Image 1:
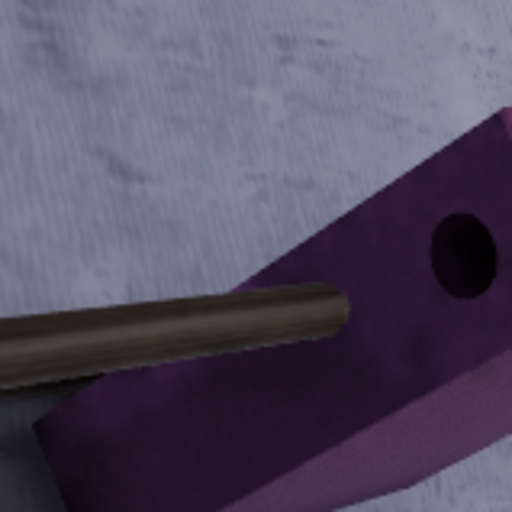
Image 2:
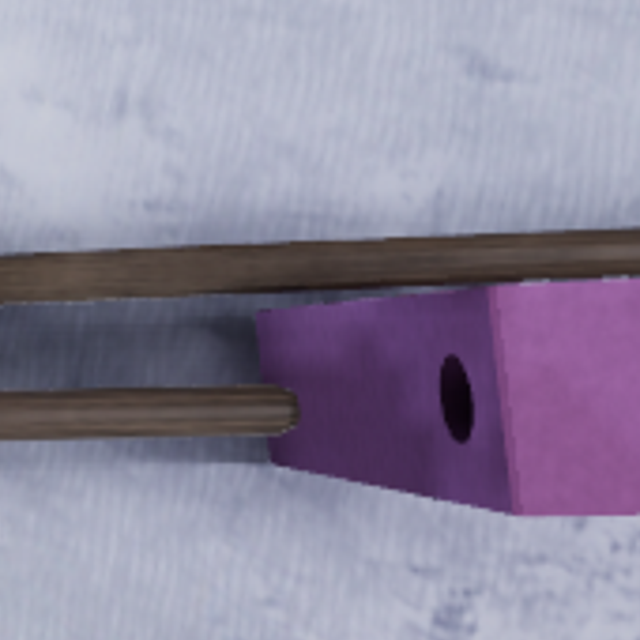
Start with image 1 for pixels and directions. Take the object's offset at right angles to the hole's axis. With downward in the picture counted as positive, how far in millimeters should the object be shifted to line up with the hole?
-2.4 mm

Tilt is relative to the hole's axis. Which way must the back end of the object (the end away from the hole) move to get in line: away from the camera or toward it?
Away from the camera

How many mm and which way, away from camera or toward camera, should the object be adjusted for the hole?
6.0 mm toward the camera.

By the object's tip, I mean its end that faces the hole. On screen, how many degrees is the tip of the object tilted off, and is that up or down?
2°, down

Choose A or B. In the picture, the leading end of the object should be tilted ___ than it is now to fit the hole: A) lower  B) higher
B
